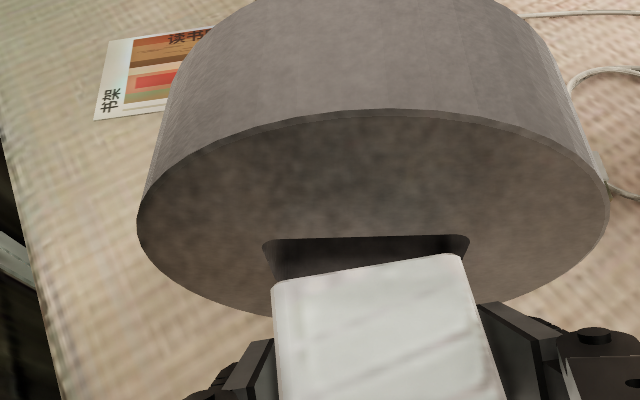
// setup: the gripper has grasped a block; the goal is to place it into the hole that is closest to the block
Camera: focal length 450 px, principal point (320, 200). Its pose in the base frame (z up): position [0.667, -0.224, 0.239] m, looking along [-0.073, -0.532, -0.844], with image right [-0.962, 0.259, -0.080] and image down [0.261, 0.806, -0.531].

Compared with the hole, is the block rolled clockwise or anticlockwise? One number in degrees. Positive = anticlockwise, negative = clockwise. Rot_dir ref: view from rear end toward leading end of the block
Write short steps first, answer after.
Across its leading end, its midline runs from (276, 298) to (454, 268)
Matched to the hole, that would run from (276, 297) to (453, 269)
So it's rolled about 2° anticlockwise
Answer: +2
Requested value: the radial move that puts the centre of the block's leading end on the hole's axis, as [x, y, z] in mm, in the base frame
[0.0, 0.0, -0.3]
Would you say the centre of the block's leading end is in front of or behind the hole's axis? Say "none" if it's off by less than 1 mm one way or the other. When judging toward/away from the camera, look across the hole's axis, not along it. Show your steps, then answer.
Leading end at (365, 283), hole at (364, 262)
Gap along the axis ≈ 6.8 mm
Pushed straight in, it lands at (364, 261)
Its miss has a component of 0.4 px toward the viewer
Scale that way ≈ 1.4 px/mm
Offset = 0.4 / 1.4 = 0.3 mm
Answer: none
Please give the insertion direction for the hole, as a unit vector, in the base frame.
[-0.27, -0.96, 0.00]
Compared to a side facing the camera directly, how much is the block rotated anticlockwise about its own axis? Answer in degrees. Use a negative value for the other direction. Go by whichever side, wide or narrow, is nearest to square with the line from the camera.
-3
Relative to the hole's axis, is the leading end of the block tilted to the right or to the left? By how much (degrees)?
8° left
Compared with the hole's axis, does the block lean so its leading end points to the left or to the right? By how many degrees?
8° left
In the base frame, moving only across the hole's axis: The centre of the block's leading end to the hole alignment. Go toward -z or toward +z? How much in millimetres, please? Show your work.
Move to the right ≈ 0.0 mm, along [-0.96, 0.27, 0.02]
Move away from the viewer ≈ 0.3 mm, along [-0.02, 0.01, -1.00]
z: 0.0 × 0.02 + 0.3 × -1.0 = -0.3 mm
Answer: 0.3 mm -z
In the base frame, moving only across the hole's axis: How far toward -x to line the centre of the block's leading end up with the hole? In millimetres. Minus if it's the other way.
0.0
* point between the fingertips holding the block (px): (381, 363)
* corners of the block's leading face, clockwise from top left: (266, 281), (462, 248), (447, 285), (284, 312)
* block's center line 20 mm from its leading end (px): (379, 354)
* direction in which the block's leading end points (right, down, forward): [-0.13, -0.84, 0.53]
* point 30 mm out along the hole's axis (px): (368, 367)
